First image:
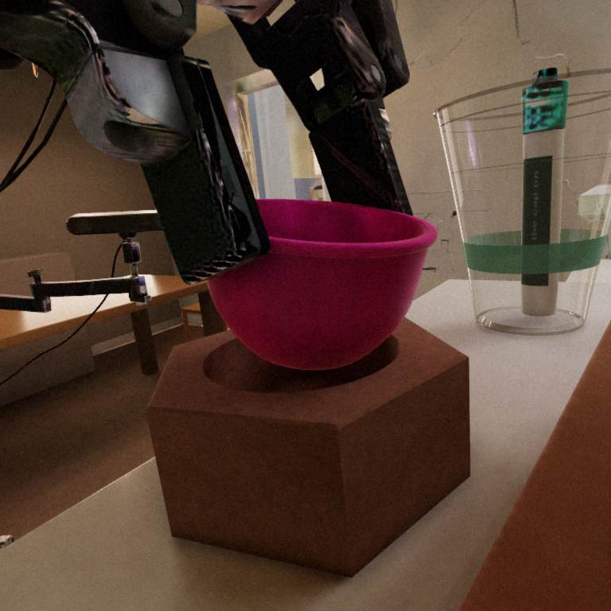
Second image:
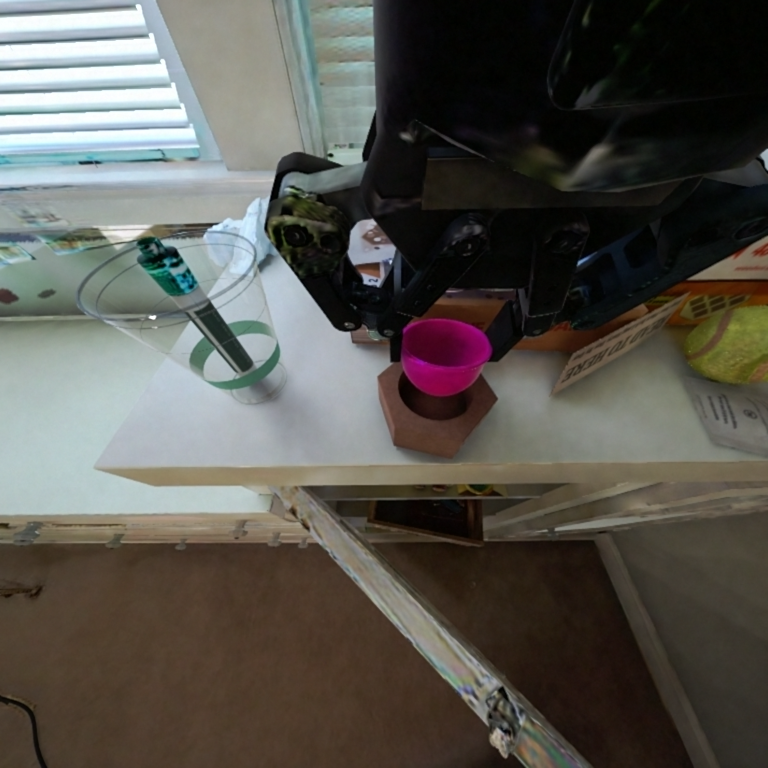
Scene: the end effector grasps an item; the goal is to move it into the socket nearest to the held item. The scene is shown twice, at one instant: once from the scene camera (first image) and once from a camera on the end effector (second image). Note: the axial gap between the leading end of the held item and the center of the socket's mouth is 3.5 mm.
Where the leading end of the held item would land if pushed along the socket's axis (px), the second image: x=436, y=383
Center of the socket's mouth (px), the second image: x=435, y=386
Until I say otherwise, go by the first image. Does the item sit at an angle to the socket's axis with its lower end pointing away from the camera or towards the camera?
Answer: Away
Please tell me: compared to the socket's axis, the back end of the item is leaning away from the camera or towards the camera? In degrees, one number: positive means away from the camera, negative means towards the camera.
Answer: -8
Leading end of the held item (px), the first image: x=306, y=340
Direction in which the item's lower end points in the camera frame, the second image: [0.01, 0.74, 0.67]
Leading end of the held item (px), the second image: x=437, y=380
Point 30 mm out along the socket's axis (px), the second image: x=442, y=360
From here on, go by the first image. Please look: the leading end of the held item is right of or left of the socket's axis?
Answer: Right
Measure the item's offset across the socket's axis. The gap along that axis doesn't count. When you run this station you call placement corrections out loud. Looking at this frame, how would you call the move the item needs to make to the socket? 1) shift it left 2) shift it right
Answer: 1
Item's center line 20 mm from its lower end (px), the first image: x=311, y=272
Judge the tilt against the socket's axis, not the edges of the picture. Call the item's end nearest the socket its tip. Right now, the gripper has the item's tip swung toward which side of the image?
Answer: Left
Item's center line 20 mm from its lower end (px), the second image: x=441, y=358
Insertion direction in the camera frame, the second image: [0.02, 0.58, 0.82]
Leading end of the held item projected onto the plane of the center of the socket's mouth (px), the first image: x=307, y=352
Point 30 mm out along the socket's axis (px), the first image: x=289, y=245
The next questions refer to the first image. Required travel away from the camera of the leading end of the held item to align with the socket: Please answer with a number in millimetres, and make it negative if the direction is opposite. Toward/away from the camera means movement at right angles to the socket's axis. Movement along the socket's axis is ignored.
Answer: +2.8
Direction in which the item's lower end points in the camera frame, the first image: [-0.07, 0.93, 0.37]
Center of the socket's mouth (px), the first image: x=300, y=349
